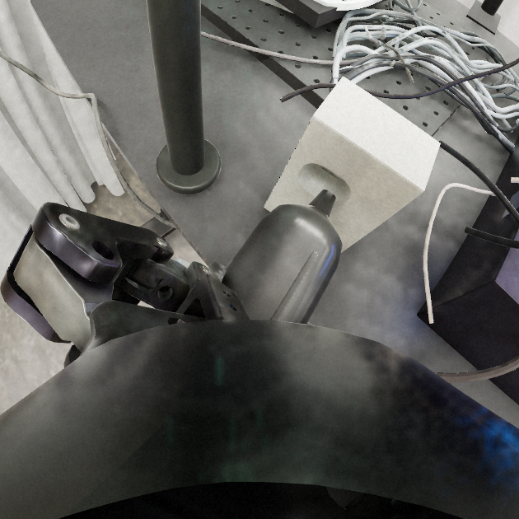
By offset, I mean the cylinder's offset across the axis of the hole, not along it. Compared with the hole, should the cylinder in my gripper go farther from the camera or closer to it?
It should go farther from the camera.

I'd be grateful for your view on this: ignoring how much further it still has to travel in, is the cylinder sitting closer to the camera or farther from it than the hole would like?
closer

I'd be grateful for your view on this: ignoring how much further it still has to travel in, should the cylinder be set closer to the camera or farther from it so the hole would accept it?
farther

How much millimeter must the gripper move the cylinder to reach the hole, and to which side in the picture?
5.1 mm to the left

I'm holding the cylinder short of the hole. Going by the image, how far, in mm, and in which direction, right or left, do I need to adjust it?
5.1 mm, left
